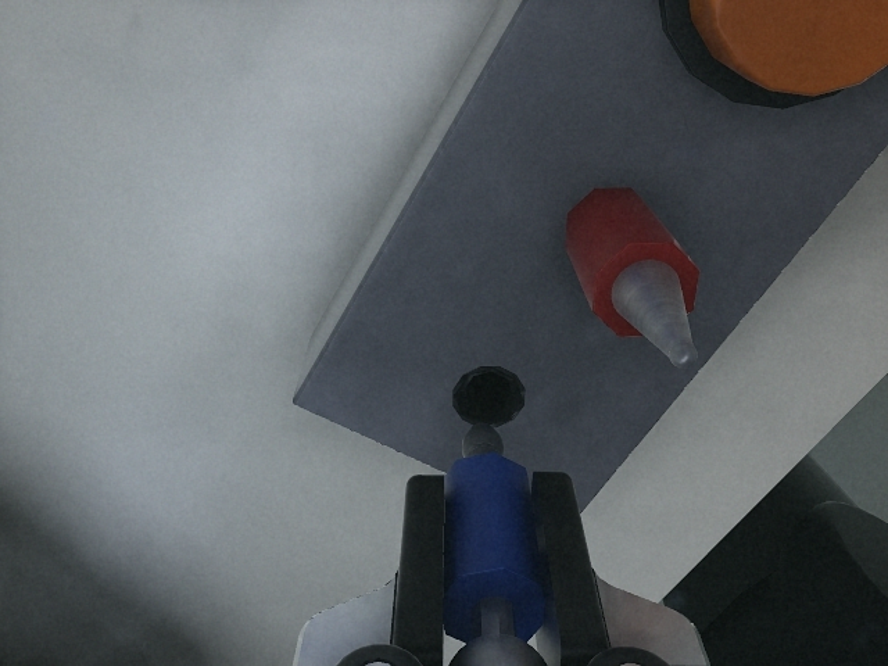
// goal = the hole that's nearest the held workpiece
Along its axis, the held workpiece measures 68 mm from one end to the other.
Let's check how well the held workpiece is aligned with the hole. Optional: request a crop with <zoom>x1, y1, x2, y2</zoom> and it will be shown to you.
<zoom>400, 330, 600, 530</zoom>
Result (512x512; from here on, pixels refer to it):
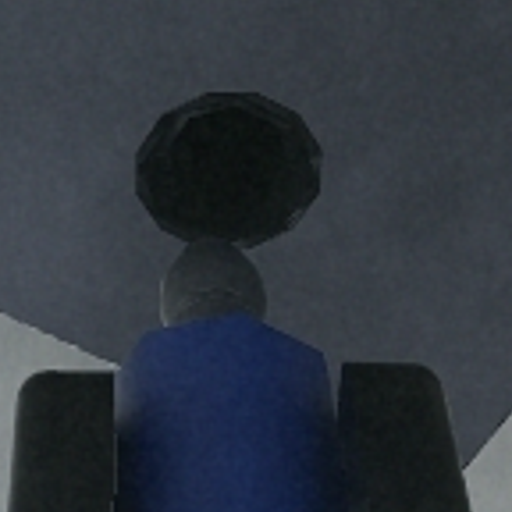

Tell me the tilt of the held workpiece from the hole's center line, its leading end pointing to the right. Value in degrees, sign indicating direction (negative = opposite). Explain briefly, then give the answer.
Leading end at (210, 261)
20 mm back along its center line: (221, 428)
If it were straight, that would be at (228, 428)
The difference has a component of 7.1 px to the left
At about 14.51 px/mm, that's 7.1 / 14.51 = 0.5 mm
Its tail end leans asin(0.5 / 20) = 1° that way, so its leading end points to the right
Final answer: +1

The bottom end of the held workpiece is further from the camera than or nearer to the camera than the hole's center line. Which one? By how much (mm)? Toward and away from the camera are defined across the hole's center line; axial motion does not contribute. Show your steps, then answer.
Leading end at (210, 261), hole at (228, 172)
Gap along the axis ≈ 8.5 mm
Pushed straight in, it lands at (204, 201)
Its miss has a component of 26.5 px further from the camera
Scale that way ≈ 10.39 px/mm
Offset = 26.5 / 10.39 = 2.6 mm
Final answer: Further, 2.6 mm

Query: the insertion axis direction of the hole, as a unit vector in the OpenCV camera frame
[-0.02, -0.46, 0.89]

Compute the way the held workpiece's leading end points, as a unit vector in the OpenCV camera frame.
[0.01, -0.46, 0.89]

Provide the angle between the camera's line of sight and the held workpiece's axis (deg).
35 degrees

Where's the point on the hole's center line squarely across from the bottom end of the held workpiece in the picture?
(236, 231)
